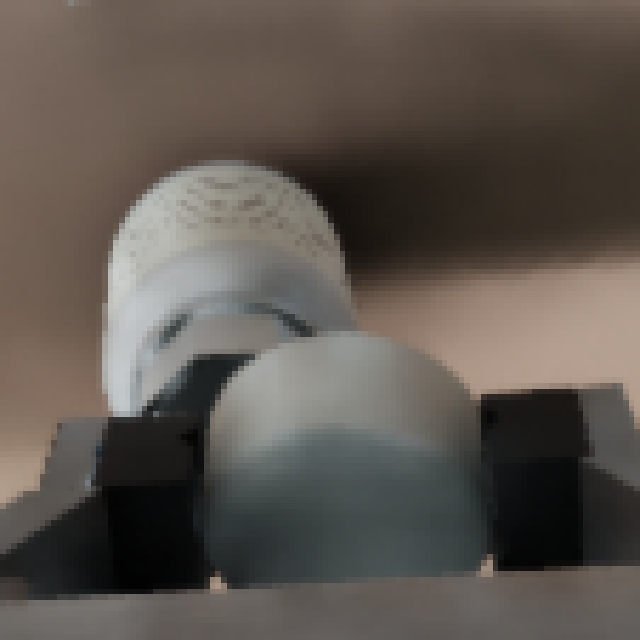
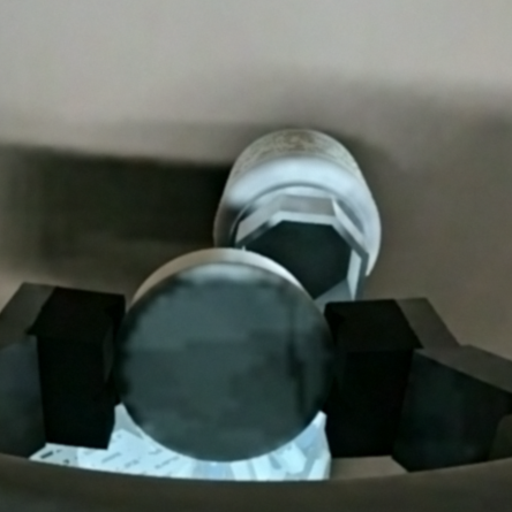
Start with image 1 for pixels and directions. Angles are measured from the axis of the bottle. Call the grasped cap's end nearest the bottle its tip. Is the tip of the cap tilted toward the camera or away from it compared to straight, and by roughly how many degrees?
Toward the camera, 13.6°
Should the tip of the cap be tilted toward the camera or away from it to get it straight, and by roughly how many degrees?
Away from the camera, 13.6°
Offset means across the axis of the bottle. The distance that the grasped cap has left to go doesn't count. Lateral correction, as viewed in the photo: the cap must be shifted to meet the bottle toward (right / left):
Left
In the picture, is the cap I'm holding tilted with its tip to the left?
No
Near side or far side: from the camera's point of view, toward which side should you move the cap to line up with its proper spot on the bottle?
Far side
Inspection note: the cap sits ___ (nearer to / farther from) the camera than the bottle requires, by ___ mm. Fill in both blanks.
Nearer to, 5.7 mm
